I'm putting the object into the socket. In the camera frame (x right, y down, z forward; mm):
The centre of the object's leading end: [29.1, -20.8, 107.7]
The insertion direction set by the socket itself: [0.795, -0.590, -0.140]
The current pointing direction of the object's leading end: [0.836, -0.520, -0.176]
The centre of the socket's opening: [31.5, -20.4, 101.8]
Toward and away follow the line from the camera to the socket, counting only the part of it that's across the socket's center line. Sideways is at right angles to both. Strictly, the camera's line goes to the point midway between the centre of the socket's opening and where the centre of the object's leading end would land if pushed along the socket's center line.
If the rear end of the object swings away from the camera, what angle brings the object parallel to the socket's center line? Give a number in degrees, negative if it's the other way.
-2

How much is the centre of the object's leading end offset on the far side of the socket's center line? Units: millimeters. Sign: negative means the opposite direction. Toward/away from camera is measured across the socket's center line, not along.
6

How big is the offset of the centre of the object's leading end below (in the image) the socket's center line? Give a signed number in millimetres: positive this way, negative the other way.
-2

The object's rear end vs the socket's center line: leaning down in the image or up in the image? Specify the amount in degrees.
5° up
